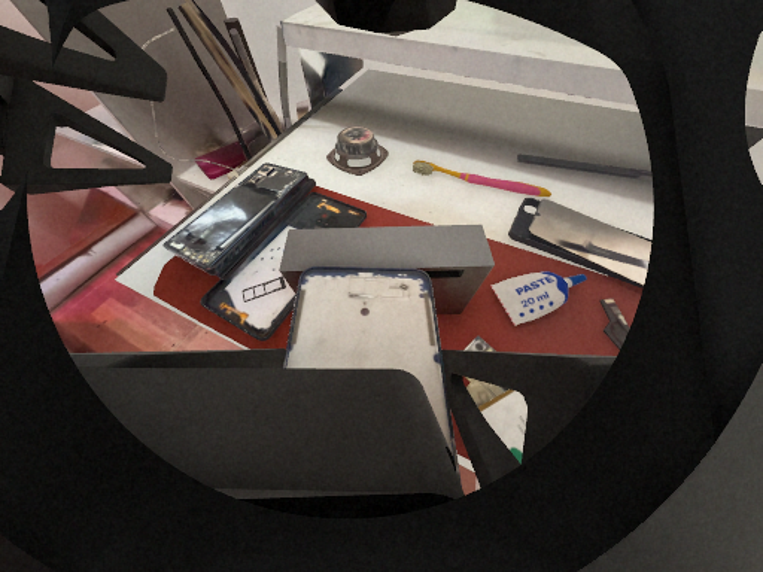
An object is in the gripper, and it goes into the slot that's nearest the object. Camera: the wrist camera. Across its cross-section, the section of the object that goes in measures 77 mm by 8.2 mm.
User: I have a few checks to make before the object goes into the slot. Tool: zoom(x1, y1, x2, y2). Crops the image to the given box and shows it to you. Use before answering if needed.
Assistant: zoom(200, 90, 530, 420)
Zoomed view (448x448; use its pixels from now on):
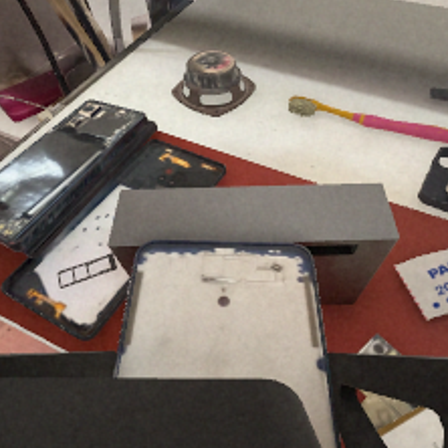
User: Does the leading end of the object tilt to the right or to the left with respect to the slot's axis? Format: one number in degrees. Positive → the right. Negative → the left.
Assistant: 0
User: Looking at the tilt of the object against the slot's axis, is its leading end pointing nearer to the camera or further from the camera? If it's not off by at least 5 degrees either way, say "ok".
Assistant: ok
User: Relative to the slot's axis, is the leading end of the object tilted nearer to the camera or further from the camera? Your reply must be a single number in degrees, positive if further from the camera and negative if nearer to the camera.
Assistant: 1
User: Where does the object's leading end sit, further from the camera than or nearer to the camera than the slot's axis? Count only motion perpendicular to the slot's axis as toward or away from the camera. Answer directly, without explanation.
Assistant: nearer
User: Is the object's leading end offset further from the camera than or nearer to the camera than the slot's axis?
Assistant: nearer
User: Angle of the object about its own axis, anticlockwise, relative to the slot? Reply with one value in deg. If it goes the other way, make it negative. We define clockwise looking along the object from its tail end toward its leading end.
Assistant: -5
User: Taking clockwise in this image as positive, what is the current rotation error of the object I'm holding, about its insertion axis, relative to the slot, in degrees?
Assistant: +5°
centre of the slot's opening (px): (278, 251)
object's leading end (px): (226, 245)
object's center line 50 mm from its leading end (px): (224, 356)
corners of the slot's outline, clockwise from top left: (200, 248), (359, 244), (354, 254), (202, 258)
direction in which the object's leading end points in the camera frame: [-0.02, -0.86, 0.51]
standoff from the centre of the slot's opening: 6.3 mm
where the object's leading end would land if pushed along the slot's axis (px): (226, 234)
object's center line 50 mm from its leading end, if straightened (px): (224, 356)
